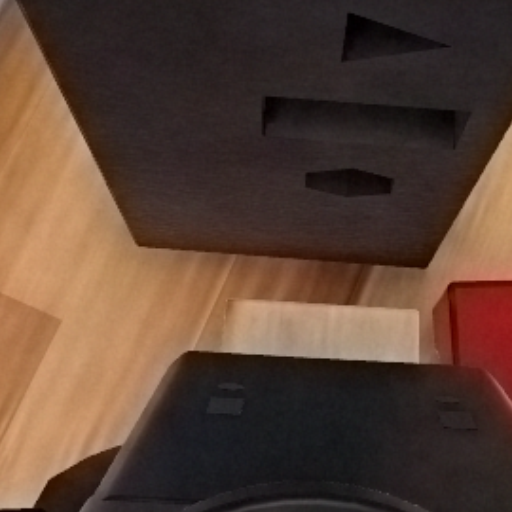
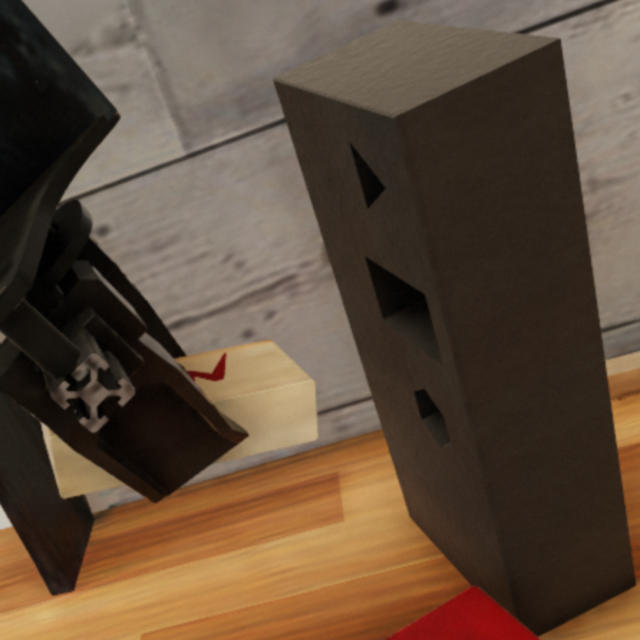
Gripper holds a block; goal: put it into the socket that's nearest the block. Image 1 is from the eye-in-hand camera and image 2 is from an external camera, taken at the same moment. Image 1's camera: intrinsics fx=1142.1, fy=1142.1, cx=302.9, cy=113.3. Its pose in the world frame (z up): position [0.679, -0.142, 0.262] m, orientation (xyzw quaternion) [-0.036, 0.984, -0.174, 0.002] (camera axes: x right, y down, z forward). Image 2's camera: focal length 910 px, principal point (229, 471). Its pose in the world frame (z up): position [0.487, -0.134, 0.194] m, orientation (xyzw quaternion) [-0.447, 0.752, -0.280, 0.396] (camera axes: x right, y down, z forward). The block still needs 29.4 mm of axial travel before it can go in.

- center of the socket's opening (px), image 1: (362, 124)
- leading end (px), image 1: (320, 322)
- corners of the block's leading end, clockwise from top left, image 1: (226, 292), (418, 305), (407, 350), (229, 338)
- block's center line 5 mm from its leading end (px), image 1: (318, 353)
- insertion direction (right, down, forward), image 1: [0.07, -0.94, 0.34]
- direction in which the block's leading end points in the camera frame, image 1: [0.06, -0.80, 0.60]
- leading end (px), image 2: (295, 387)
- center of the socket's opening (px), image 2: (402, 308)
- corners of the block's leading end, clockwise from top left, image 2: (274, 337), (316, 379), (318, 440), (277, 394)
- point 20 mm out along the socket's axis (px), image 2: (326, 346)
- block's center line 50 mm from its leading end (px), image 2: (90, 428)
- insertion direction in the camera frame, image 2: [0.89, -0.44, 0.07]
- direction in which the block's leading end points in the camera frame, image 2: [0.95, -0.21, 0.22]
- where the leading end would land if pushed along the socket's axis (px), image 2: (403, 334)
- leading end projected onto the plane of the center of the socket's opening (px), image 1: (332, 140)

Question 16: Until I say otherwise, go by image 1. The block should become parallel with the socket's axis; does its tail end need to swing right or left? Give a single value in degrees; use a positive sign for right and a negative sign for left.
-1

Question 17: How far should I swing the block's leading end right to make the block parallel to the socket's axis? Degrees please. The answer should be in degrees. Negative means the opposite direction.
+1

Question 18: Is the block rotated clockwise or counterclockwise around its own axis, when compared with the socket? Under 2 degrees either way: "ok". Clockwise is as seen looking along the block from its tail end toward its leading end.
ok

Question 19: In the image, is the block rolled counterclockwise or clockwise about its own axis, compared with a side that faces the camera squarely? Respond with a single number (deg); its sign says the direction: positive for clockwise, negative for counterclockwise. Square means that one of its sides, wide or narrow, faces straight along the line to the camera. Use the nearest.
+1

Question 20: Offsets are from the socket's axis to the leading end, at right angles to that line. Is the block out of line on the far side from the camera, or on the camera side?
On the far side from the camera, 8 mm.

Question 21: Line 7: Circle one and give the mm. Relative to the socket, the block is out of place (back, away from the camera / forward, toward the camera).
Back, away from the camera, 8 mm

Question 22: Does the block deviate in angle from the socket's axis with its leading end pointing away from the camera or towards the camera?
away

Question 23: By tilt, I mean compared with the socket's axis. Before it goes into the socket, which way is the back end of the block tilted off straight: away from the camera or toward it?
The back end is tilted 17° toward the camera.

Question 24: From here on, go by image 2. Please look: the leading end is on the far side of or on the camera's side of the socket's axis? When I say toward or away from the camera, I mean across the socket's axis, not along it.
far side

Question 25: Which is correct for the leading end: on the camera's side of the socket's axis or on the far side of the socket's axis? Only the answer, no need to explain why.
far side

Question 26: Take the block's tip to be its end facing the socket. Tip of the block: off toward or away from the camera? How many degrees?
Away, 8°
